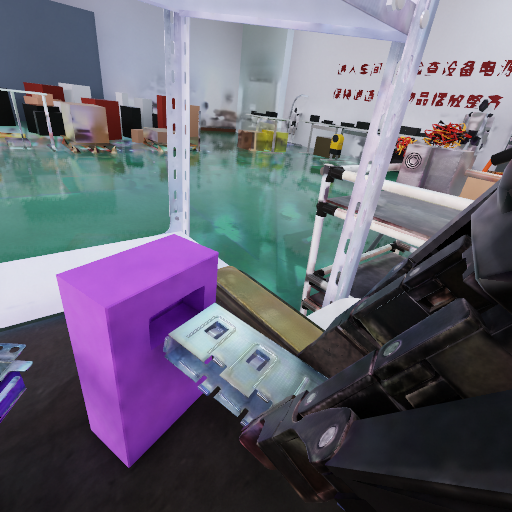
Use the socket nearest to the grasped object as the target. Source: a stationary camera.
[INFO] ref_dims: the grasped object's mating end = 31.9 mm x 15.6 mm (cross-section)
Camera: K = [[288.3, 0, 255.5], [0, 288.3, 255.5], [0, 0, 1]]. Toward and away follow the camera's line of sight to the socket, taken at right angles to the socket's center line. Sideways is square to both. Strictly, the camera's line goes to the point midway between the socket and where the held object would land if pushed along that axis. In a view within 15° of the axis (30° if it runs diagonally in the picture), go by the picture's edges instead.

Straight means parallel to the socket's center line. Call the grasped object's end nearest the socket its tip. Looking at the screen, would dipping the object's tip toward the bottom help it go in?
Yes
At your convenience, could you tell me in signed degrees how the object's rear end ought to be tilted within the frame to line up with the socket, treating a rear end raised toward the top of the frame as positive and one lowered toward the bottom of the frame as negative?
+7°
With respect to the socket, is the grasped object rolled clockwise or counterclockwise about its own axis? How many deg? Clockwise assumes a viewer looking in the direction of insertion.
Clockwise, 1°
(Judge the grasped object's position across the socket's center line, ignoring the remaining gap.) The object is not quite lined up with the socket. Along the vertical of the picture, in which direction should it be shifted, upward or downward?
Upward
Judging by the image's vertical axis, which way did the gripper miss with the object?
Down
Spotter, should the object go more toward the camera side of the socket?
Yes
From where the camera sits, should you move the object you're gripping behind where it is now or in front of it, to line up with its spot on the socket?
In front
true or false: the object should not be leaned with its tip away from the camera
false
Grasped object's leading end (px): (188, 326)
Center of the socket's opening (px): (179, 315)
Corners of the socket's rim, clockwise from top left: (148, 317), (204, 284), (203, 313), (150, 350)
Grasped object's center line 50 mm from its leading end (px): (274, 394)
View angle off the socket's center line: 56°
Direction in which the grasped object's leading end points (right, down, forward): [-0.80, -0.49, 0.35]
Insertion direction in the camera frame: [-0.83, -0.33, 0.44]
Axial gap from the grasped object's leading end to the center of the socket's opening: 6.0 mm
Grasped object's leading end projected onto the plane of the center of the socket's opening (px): (179, 320)
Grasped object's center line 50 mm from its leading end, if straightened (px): (279, 380)
